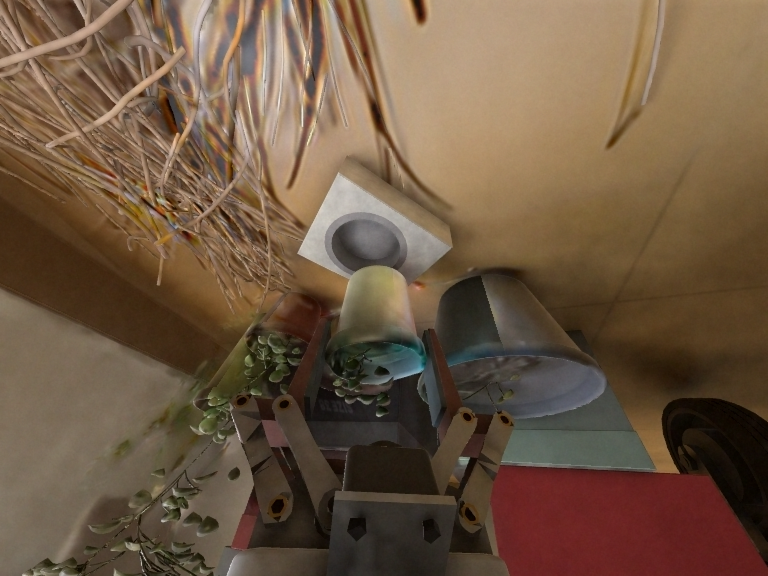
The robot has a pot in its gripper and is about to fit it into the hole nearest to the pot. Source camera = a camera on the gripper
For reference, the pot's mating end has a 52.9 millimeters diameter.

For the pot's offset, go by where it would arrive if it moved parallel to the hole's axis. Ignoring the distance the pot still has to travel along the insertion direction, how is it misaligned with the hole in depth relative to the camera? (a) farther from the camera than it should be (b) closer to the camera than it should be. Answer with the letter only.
a
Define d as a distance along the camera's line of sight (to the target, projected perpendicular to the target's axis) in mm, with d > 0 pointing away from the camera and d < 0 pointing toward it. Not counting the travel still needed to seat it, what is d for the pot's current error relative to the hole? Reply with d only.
23.1
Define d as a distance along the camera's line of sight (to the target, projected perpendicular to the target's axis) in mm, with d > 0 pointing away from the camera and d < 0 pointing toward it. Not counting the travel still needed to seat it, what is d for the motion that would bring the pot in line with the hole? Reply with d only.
-23.1
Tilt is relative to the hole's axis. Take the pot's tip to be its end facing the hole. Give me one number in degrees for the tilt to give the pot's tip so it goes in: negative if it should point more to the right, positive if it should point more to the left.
-5°
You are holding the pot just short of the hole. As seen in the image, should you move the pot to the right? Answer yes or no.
No
